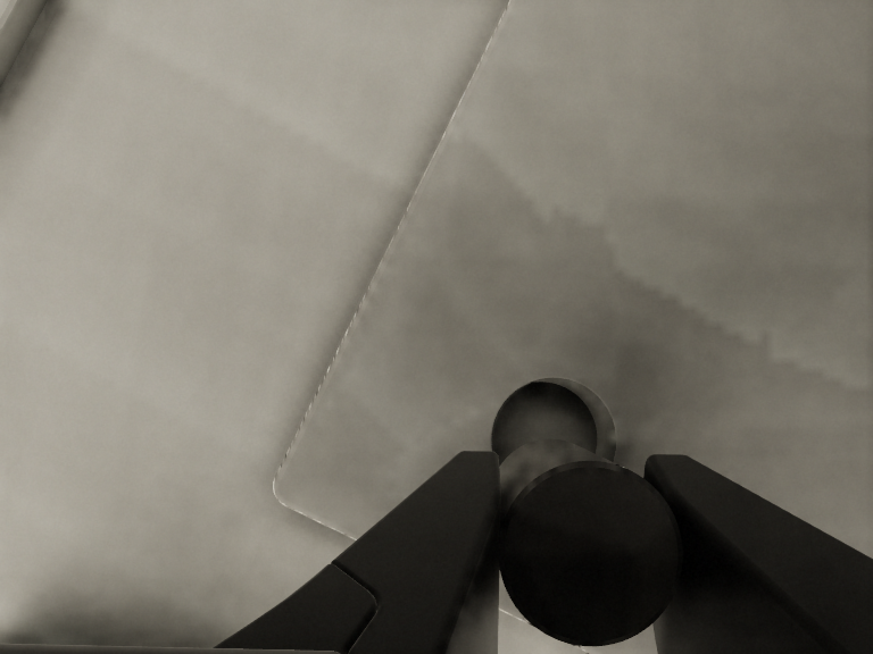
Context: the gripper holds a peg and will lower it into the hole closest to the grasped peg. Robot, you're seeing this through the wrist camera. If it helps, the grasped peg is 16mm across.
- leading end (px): x=550, y=498
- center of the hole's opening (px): x=554, y=440
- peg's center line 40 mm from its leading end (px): x=580, y=539
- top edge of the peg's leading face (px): x=549, y=438
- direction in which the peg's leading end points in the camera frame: [0.04, 0.07, 1.00]
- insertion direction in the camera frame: [-0.03, 0.09, 1.00]
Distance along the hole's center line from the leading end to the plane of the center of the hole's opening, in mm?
Unclear from nearly end-on: roughly 0 to 4 mm. A look from the side would settle it.
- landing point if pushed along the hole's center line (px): x=549, y=497
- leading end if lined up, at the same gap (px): x=555, y=440
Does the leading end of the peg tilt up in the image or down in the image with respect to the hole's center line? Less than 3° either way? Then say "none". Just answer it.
none
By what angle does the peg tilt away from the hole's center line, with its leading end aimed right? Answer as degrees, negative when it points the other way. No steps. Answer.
4
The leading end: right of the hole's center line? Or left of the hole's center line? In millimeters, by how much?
left, 0.8 mm
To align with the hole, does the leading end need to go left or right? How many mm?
right, 0.8 mm
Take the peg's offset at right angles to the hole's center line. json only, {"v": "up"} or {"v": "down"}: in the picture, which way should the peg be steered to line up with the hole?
{"v": "up"}
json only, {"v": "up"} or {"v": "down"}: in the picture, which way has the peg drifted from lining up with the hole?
{"v": "down"}
